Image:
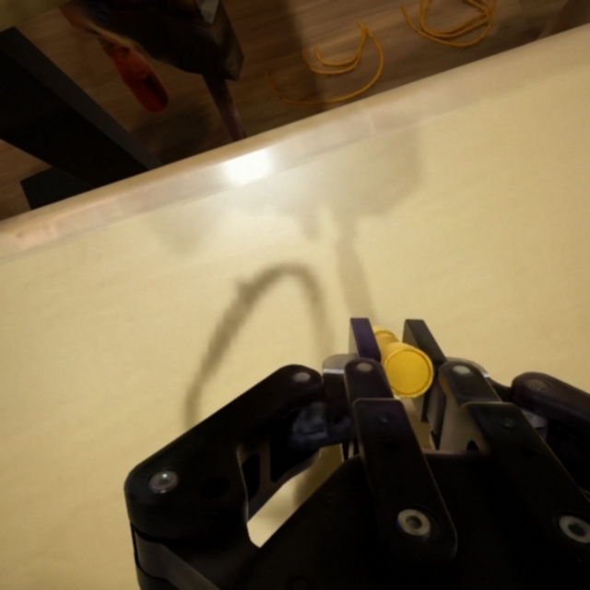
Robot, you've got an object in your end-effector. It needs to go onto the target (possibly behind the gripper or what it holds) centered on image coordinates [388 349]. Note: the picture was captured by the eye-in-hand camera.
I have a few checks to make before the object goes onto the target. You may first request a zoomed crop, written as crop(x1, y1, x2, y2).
crop(350, 310, 450, 410)
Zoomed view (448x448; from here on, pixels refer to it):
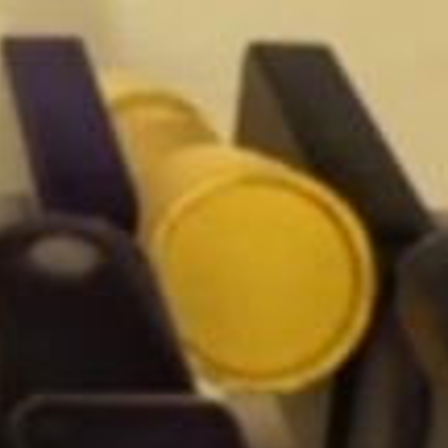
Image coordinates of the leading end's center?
(213, 246)
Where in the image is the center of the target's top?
(172, 177)
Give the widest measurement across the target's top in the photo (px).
123 px
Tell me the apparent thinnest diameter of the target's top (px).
119 px
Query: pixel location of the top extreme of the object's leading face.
(212, 144)
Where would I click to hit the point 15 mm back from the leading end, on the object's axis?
(259, 280)
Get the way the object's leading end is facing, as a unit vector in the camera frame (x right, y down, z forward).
[0.04, 0.02, 1.00]
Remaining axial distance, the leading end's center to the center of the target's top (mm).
Unclear from nearly end-on: about 35 to 54 mm. A side view would settle it.
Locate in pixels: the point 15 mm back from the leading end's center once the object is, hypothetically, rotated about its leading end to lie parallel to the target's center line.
(260, 280)
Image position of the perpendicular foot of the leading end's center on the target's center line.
(273, 239)
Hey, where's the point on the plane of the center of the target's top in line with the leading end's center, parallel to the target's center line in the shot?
(125, 183)
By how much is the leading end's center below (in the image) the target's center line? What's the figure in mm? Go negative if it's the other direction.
0.6
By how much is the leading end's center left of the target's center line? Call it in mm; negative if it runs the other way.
4.4
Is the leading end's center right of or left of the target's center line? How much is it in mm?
left, 4.4 mm
